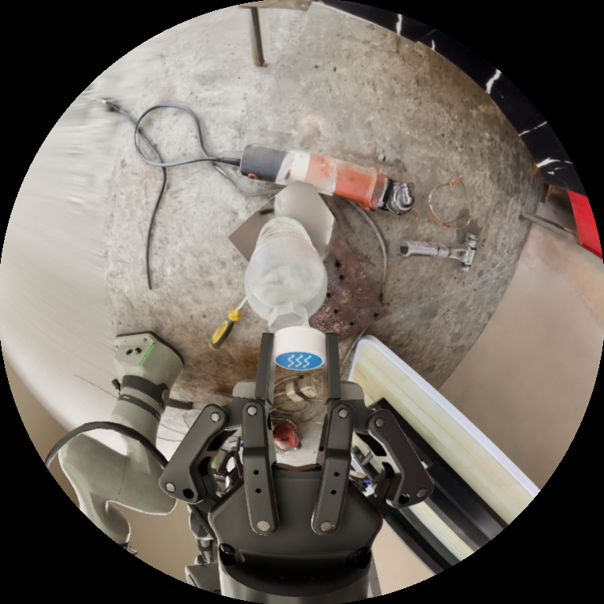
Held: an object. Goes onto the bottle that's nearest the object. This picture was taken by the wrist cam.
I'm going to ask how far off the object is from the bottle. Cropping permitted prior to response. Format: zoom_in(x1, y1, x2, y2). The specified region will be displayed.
zoom_in(240, 280, 350, 390)
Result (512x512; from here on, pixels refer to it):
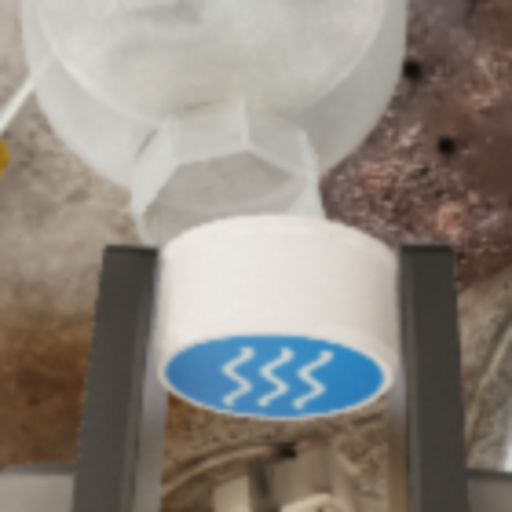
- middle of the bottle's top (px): [230, 223]
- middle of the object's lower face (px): [278, 279]
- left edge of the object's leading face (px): [156, 277]
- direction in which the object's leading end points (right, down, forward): [0.02, -0.78, 0.62]
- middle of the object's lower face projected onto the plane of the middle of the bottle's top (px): [273, 245]
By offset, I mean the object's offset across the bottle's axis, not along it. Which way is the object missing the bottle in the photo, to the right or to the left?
It's missing it to the right.
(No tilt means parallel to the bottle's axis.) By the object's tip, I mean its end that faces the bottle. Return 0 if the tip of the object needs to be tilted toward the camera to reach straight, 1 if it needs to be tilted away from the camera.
1
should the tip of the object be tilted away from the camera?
yes
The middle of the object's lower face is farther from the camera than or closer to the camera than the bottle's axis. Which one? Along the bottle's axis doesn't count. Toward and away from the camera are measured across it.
farther
